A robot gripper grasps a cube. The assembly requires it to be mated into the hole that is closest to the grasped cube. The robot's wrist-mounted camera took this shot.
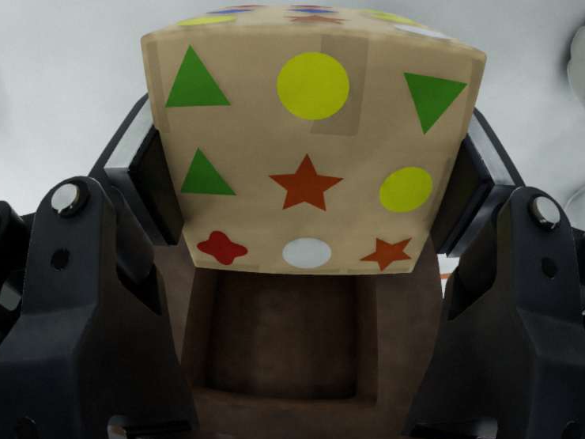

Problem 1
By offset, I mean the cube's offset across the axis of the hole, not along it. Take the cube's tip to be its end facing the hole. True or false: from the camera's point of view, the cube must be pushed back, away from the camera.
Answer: False
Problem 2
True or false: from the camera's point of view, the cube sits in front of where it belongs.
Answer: False
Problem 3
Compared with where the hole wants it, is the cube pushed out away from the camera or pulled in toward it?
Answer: Pushed out
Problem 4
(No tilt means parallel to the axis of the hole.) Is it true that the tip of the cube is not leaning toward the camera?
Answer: No
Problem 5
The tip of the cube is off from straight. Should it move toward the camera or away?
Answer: away
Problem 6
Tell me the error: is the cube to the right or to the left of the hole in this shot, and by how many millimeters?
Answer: To the right, 5.5 millimeters
